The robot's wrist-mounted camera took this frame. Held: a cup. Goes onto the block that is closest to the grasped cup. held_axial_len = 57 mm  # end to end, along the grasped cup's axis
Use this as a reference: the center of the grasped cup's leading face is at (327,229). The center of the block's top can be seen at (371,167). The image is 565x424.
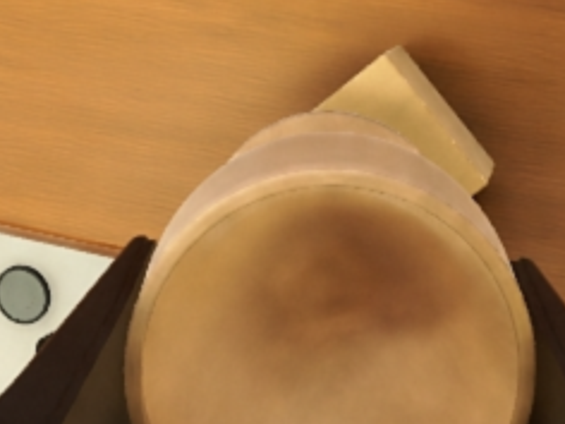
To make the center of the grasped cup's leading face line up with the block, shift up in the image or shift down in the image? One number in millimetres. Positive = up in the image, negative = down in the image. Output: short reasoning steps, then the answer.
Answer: Leading end at (327,229), block at (371,167)
Gap along the axis ≈ 7.2 mm
Pushed straight on, it lands at (338,217)
Its miss has a component of 52.4 px down in the image
Scale that way ≈ 5.57 px/mm
Offset = 52.4 / 5.57 = 9.4 mm
Answer: 9.4
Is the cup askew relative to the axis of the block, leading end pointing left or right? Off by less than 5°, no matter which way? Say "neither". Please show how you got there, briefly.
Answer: Leading end at (327,229)
50 mm back along its center line: (330,350)
If it were straight, that would be at (222,351)
The difference has a component of 104.3 px right
At about 8.01 px/mm, that's 104.3 / 8.01 = 13.0 mm
Its back end leans asin(13.0 / 50) = 15° that way, so its leading end points left
Answer: left
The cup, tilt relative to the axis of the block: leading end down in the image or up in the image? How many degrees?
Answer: 1° down
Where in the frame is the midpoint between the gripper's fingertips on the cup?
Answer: (323,261)
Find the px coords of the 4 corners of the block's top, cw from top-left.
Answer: (260,151), (384,51), (490,185), (359,280)
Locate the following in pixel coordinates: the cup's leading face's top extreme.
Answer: (327,109)
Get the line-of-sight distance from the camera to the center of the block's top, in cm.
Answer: 17.3 cm
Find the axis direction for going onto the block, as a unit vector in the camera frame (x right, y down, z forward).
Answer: [0.25, -0.08, 0.97]
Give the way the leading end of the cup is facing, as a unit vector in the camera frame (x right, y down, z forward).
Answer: [-0.02, -0.07, 1.00]
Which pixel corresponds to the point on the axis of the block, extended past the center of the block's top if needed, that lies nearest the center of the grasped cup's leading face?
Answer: (362,177)
